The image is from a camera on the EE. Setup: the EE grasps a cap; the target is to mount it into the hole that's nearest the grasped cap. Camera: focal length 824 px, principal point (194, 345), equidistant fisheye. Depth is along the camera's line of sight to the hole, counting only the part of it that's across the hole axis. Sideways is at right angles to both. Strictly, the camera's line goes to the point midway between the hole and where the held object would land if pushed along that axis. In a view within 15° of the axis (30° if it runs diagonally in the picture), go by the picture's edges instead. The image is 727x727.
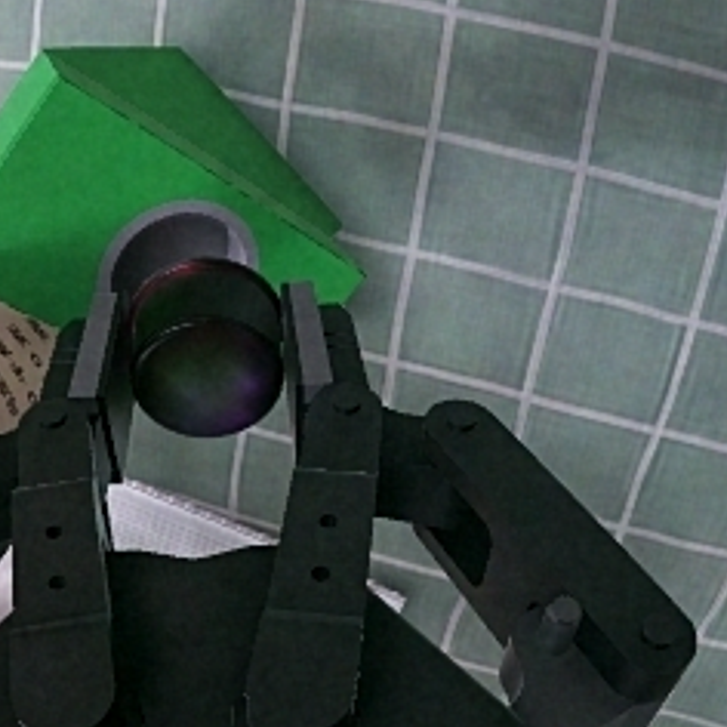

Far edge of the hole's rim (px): (208, 324)

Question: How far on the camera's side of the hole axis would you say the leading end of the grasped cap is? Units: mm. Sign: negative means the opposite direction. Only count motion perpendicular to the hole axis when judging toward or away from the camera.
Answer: 8.0

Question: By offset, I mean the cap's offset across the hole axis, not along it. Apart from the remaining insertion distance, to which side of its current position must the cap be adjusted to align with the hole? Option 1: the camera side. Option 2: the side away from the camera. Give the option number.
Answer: 2
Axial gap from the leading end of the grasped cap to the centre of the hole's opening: 31.7 mm
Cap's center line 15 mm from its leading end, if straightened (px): (230, 363)
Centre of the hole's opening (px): (179, 277)
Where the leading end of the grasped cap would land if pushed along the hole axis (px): (164, 254)
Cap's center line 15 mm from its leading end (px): (206, 366)
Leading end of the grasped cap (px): (206, 323)

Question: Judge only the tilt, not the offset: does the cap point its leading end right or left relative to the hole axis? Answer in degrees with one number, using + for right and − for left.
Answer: 17

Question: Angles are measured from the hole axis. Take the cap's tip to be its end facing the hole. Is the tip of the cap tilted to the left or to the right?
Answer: The tip is tilted to the right.
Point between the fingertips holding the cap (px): (206, 339)
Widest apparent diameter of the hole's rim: 141 px
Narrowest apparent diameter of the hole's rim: 116 px
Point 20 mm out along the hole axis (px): (205, 319)
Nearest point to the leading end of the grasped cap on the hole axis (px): (222, 347)
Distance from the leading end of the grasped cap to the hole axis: 8.0 mm
